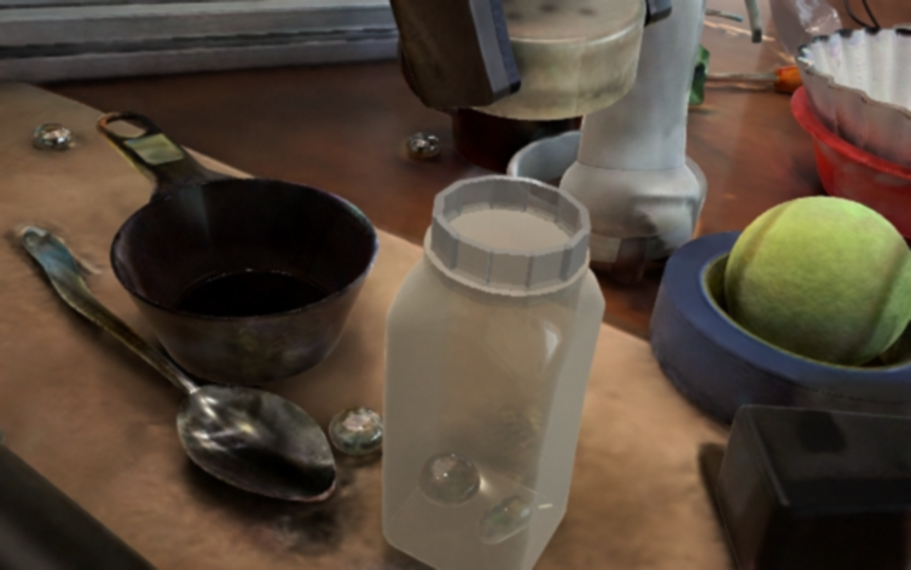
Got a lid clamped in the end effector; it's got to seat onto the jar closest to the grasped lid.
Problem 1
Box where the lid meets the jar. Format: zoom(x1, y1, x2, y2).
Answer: zoom(320, 0, 720, 400)
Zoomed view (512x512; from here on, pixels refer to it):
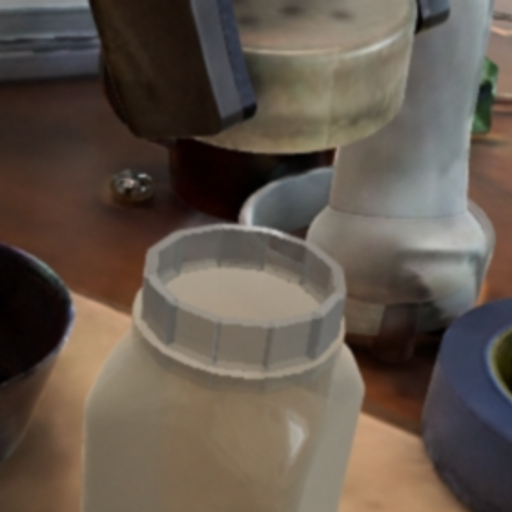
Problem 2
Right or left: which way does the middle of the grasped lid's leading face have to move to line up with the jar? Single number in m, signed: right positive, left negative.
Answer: -0.0006
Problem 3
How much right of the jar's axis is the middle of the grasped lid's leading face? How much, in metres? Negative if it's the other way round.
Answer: 0.0006
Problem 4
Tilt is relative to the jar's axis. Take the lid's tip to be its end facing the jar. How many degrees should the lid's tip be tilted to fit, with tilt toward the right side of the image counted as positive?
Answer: -3°
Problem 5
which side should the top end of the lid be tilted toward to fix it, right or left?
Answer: right
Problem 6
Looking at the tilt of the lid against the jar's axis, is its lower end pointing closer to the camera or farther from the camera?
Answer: farther
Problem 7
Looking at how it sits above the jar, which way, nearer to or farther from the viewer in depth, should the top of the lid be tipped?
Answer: Away from the viewer
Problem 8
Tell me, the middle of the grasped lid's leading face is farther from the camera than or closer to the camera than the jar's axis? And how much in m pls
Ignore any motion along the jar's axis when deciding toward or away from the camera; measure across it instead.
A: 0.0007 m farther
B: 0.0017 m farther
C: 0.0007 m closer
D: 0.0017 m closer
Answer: B
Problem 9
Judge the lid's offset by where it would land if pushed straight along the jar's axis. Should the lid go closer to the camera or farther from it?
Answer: Closer
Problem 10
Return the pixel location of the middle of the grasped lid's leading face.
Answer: [272, 90]
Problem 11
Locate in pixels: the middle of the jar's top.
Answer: [245, 271]
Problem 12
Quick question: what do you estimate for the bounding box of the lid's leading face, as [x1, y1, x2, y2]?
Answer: [143, 35, 402, 156]
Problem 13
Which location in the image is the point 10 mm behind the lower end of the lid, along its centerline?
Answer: [276, 29]
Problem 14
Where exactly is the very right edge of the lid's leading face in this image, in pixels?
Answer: [405, 98]
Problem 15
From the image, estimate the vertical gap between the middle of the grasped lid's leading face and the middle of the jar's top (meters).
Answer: 0.0316 m
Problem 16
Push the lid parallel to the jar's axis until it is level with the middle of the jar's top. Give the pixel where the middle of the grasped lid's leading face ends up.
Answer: [248, 266]
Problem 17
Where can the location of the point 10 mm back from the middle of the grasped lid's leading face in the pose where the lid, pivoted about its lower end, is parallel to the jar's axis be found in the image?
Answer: [280, 26]
